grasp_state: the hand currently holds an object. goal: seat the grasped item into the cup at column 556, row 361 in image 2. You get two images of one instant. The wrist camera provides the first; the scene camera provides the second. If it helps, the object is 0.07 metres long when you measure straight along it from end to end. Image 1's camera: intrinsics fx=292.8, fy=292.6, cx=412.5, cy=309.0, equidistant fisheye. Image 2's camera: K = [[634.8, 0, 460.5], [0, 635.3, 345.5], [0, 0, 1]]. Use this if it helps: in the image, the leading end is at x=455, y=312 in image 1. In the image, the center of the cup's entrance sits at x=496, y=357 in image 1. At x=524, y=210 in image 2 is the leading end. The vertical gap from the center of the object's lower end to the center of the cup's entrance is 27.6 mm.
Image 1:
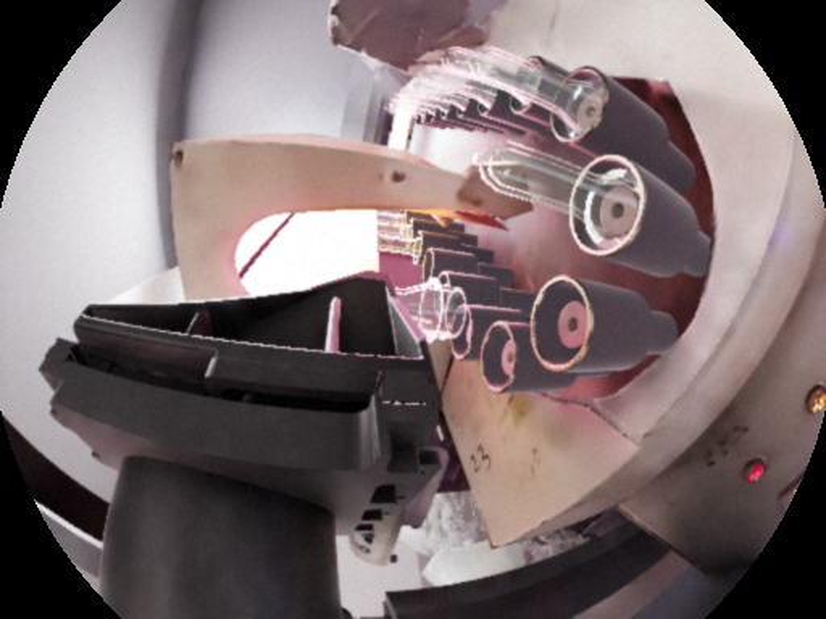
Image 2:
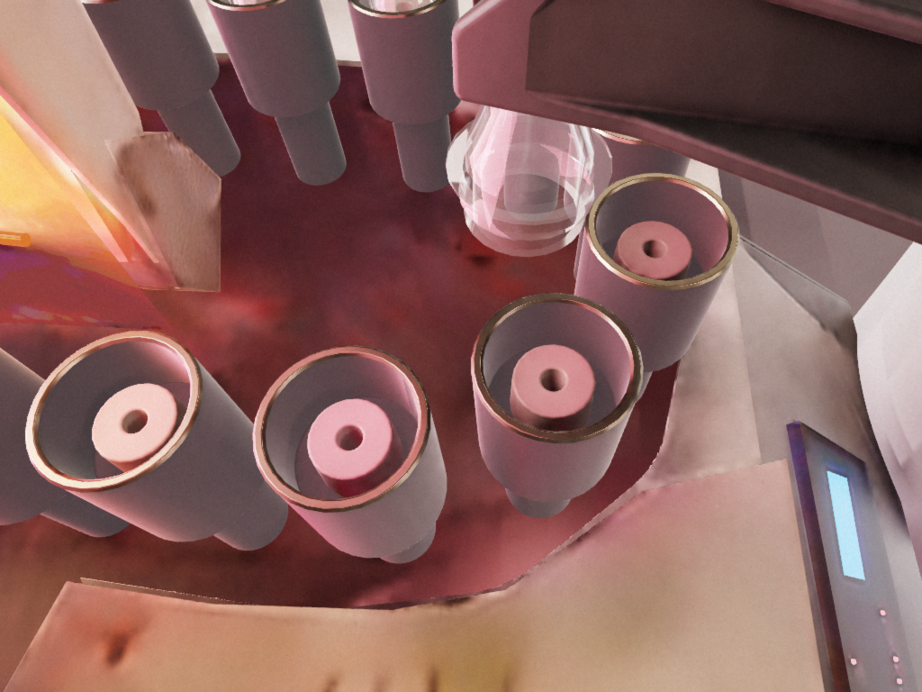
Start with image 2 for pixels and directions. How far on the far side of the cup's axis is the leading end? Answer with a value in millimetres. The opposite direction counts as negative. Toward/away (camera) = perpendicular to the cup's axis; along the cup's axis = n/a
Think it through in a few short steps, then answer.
Image 2: leading end at x=524, y=210, cup at x=556, y=361
Image 1: leading end at x=455, y=312, cup at x=496, y=357
Let g be the gap along the axis, d the offset away from image 2's camera, and s the offset to the right in image 2
s ≈ -9.4 mm
In image 2 it looks 30.2 mm out along the axis: 0.48 g + 0.87 d + 0.06 s = 30.2
In image 1 it looks 20.8 mm out along the axis: 0.87 g - 0.33 d - 0.35 s = 20.8
Solving: g = 27.7 mm, d = 20.1 mm
Answer: 20.1

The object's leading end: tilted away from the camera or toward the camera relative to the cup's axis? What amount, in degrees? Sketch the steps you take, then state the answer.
If it were straight, the object would be seen about 42° from end-on
It's seen about 44° from end-on
Its tail end leans 44 - 42 = 2° away from the camera, so its leading end points toward the camera
Answer: Toward, 2 degrees
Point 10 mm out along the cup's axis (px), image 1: x=479, y=357
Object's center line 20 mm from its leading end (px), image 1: x=415, y=308
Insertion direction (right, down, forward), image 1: [0.97, 0.09, 0.21]
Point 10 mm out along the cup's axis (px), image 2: x=559, y=339
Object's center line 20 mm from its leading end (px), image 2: x=530, y=131
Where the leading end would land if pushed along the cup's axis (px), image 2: x=521, y=287
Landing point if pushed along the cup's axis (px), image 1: x=503, y=317
